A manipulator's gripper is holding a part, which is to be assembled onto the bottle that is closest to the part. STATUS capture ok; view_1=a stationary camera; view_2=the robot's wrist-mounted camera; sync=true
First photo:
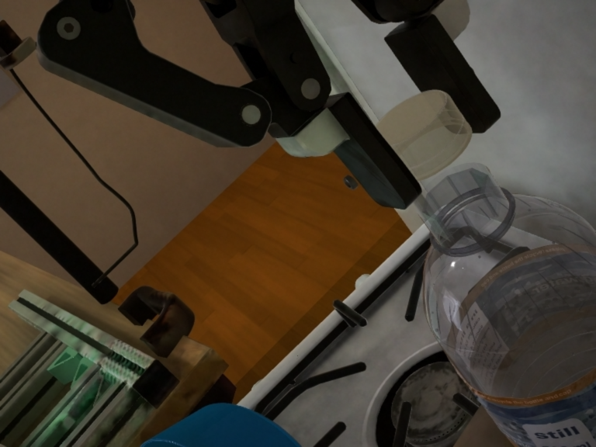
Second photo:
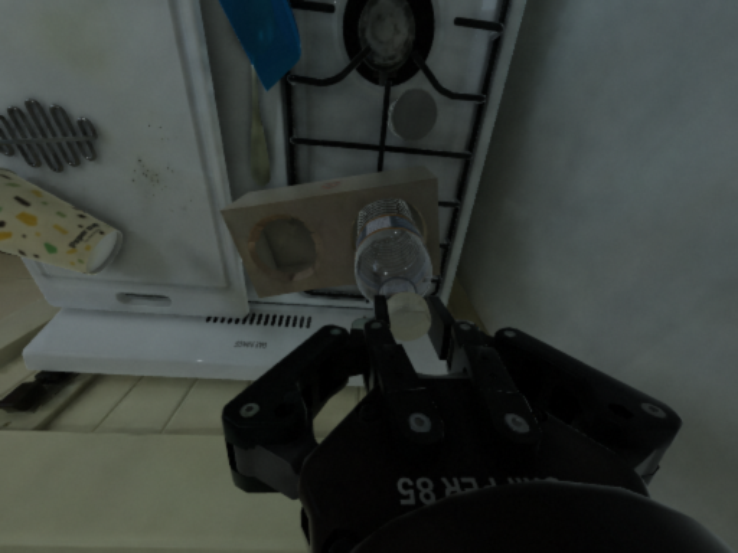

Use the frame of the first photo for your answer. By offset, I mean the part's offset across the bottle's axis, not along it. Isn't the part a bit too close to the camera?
No
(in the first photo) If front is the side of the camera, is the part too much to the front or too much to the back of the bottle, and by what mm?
Too much to the back, 5 mm.
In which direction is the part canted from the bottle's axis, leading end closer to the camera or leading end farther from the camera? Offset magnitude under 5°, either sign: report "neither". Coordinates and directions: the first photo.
neither
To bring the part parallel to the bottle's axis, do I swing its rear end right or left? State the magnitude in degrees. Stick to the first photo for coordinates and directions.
0°
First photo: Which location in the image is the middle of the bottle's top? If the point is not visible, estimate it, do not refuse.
(454,193)
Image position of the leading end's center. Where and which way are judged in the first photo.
(429,152)
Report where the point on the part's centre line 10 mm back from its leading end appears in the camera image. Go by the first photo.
(413,126)
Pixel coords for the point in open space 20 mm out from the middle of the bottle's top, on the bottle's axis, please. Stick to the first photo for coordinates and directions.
(421,144)
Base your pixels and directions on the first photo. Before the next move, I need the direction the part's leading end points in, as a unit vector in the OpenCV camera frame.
[0.56, 0.71, 0.42]
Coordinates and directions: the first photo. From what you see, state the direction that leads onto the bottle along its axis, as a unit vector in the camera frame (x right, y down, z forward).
[0.56, 0.69, 0.46]
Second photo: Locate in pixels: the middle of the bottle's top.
(398,303)
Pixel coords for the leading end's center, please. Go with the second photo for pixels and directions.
(405,311)
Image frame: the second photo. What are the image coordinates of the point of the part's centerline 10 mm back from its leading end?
(407,320)
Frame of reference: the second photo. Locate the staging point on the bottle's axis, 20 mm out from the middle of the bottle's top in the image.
(401,322)
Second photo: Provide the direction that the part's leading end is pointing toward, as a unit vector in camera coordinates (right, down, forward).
[-0.02, -0.46, 0.89]
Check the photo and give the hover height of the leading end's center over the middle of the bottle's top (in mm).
14
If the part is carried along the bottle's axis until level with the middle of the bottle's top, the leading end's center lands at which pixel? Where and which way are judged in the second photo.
(403,298)
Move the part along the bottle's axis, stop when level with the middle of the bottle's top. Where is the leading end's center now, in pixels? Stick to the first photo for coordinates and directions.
(451,185)
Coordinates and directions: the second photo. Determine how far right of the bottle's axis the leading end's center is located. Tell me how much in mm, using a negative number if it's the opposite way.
3
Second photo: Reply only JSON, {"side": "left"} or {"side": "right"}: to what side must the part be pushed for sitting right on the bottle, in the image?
{"side": "left"}
